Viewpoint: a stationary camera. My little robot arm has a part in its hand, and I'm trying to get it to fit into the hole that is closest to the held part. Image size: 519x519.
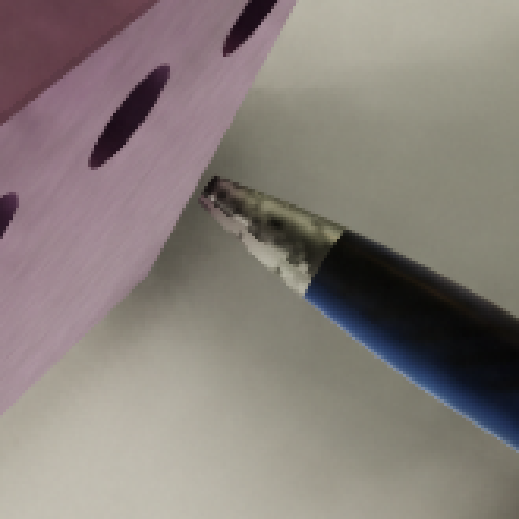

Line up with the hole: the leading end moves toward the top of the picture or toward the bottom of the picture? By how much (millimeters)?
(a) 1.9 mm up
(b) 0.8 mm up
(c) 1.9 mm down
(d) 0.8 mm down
b

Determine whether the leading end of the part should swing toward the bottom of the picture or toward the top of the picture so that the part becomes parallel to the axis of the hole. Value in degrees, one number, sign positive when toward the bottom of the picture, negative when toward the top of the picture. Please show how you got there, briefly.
Leading end at (207, 189)
30 mm back along its center line: (454, 344)
If it were straight, that would be at (434, 371)
The difference has a component of 33.4 px toward the top of the picture
At about 9.94 px/mm, that's 33.4 / 9.94 = 3.4 mm
Its back end leans asin(3.4 / 30) = 7° that way, so its leading end points toward the bottom of the picture
Answer: -7

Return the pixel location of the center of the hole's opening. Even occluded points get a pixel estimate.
(129, 117)

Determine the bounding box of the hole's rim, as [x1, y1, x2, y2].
[89, 64, 169, 168]

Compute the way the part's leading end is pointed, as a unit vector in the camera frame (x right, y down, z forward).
[-0.84, -0.54, 0.07]

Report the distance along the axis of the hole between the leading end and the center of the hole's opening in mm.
11.4 mm

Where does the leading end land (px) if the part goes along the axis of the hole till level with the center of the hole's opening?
(121, 120)

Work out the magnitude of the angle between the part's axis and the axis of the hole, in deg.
6
